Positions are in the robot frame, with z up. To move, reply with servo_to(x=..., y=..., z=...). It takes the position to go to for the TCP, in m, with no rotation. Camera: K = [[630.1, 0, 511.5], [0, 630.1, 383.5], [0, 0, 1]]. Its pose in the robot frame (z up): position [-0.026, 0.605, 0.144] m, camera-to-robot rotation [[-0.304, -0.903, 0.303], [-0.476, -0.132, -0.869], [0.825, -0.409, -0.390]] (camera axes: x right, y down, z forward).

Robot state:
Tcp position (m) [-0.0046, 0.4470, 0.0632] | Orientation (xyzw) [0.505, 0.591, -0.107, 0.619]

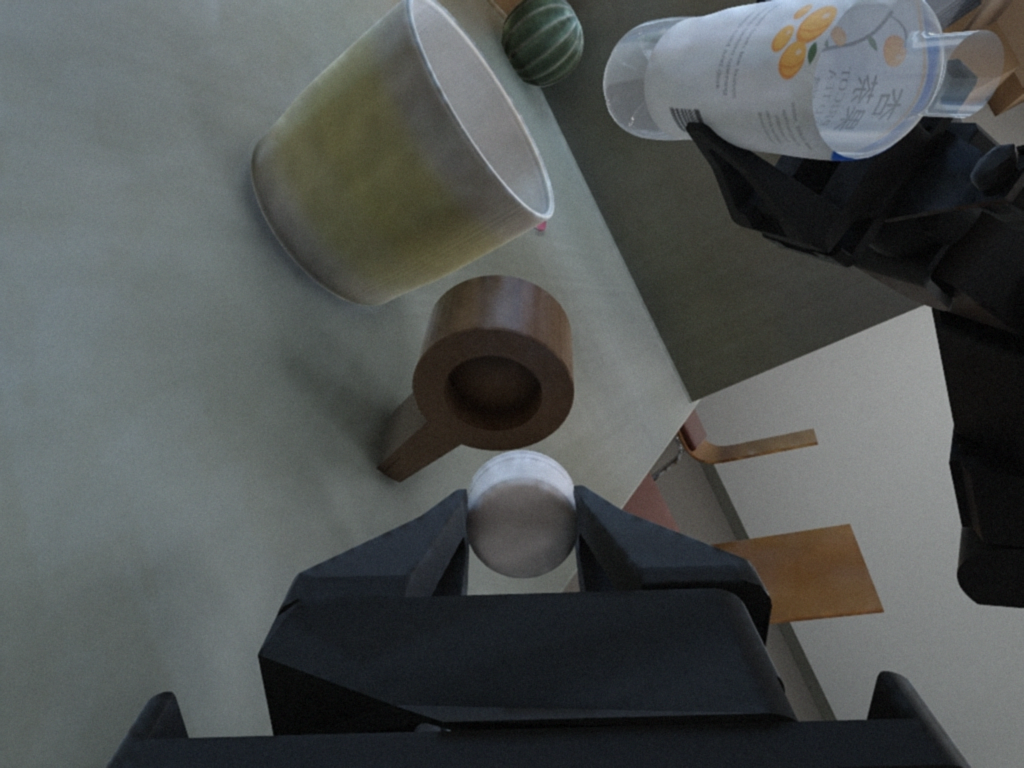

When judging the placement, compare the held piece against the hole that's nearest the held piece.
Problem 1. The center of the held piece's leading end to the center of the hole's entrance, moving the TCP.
servo_to(x=0.0326, y=0.4344, z=0.0587)
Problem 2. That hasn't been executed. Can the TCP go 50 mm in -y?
servo_to(x=-0.0046, y=0.3970, z=0.0632)
